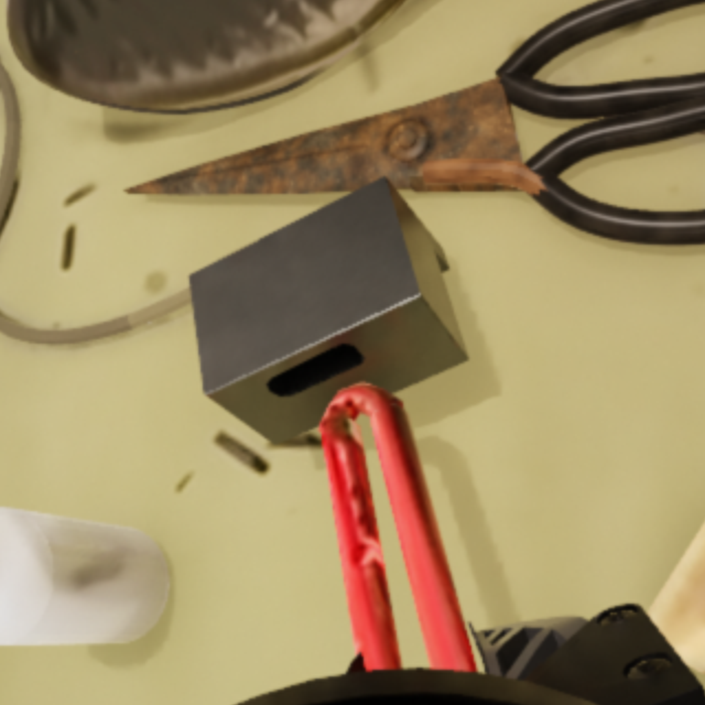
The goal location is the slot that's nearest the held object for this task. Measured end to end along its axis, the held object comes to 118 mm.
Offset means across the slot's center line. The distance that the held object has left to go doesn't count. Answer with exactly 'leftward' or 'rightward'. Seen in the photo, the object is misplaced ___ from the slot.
rightward
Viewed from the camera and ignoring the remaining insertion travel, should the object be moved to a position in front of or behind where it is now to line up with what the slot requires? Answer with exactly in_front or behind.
in_front
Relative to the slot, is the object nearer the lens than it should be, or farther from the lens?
Farther
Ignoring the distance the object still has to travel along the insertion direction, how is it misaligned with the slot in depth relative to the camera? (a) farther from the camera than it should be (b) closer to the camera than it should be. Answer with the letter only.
a
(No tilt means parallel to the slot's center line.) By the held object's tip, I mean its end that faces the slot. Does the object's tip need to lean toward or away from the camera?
It needs to lean away from the camera.
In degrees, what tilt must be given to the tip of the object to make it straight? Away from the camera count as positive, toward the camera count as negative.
+4.0°
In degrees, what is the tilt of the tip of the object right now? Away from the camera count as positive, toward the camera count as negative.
-4.0°
